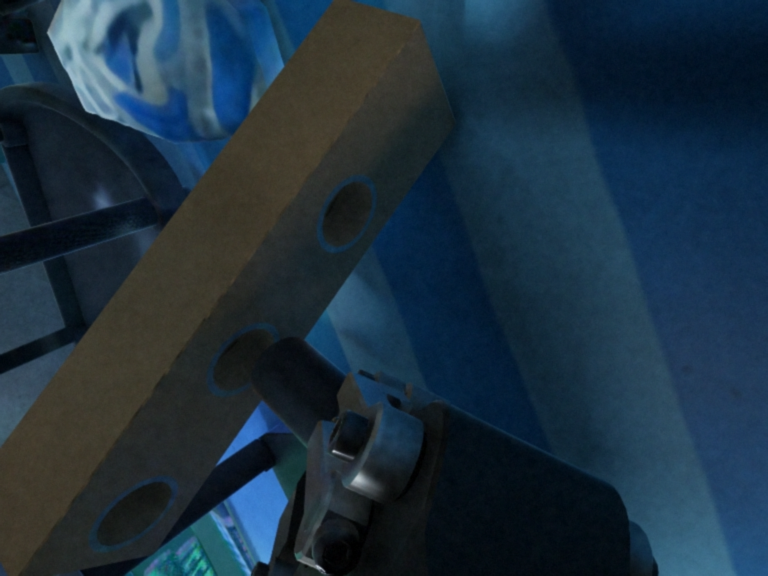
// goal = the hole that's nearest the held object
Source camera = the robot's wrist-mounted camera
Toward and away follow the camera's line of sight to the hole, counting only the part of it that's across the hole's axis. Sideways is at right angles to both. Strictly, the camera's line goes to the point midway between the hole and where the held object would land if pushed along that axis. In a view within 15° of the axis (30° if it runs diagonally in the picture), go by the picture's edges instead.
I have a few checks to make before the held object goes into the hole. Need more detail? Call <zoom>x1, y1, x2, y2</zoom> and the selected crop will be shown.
<zoom>160, 240, 370, 450</zoom>
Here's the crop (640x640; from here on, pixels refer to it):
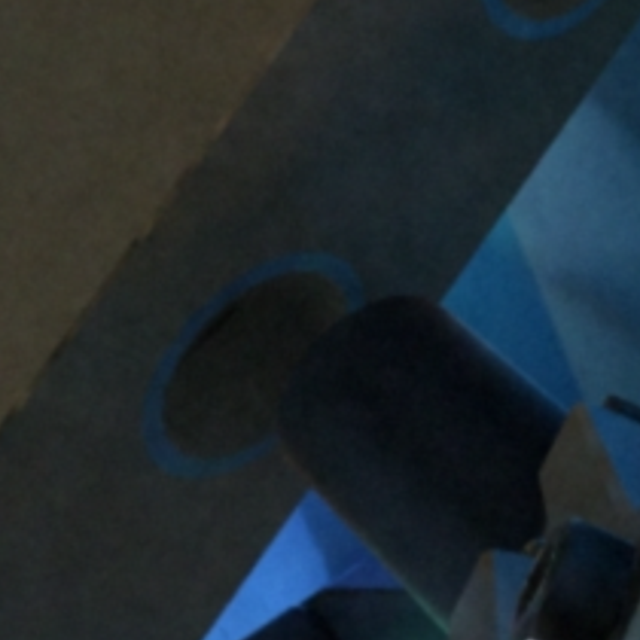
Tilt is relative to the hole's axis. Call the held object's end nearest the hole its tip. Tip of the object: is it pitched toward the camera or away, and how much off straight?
Away, 11°
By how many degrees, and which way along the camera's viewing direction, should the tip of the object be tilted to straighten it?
11° toward the camera
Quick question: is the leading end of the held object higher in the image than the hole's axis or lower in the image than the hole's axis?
Higher
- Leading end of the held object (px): (373, 390)
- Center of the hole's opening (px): (259, 366)
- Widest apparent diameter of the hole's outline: 232 px
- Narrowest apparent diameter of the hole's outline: 129 px
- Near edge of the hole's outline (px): (206, 322)
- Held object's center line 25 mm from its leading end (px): (490, 500)
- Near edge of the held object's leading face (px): (317, 338)
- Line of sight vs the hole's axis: 55°
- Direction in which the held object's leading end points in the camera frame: [-0.67, -0.41, 0.62]
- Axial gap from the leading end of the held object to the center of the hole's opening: 18.4 mm
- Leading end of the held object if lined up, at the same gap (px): (349, 445)
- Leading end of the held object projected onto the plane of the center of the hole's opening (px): (282, 312)
